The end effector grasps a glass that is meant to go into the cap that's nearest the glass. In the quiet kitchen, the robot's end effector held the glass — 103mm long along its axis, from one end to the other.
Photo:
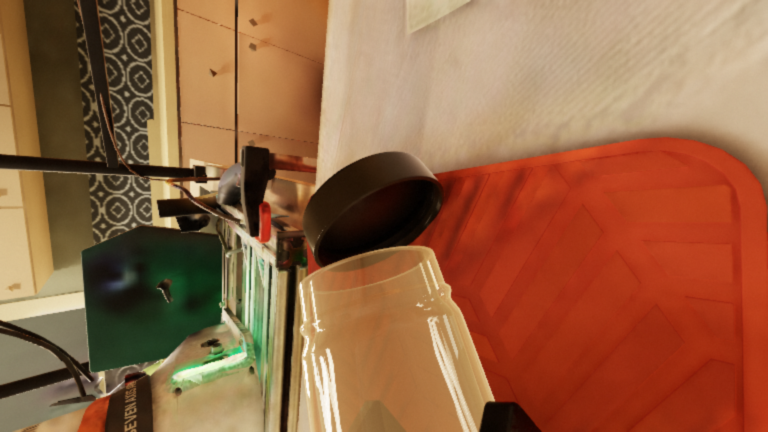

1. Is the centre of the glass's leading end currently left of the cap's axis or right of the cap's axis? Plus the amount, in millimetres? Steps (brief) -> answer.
Leading end at [368, 272], cap at [384, 231]
Gap along the axis ≈ 9.3 mm
Pushed straight in, it lands at [357, 250]
Its miss has a component of 33.0 px left
Scale that way ≈ 2.9 px/mm
Offset = 33.0 / 2.9 = 11.4 mm
Final answer: 11.4 mm left
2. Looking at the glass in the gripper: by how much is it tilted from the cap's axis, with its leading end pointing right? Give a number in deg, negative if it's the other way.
14
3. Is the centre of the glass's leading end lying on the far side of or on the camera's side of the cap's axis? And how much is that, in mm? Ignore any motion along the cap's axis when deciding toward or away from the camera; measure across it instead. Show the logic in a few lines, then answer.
Leading end at [368, 272], cap at [384, 231]
Gap along the axis ≈ 9.3 mm
Pushed straight in, it lands at [357, 250]
Its miss has a component of 3.2 px away from the camera
Scale that way ≈ 1.26 px/mm
Offset = 3.2 / 1.26 = 2.5 mm
Final answer: 2.5 mm to the far side
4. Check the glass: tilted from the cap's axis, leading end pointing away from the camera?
No
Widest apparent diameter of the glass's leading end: 139 px
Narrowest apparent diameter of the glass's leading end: 33 px
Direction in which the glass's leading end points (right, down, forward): [-0.26, -0.87, 0.41]
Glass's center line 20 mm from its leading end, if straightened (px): [399, 330]
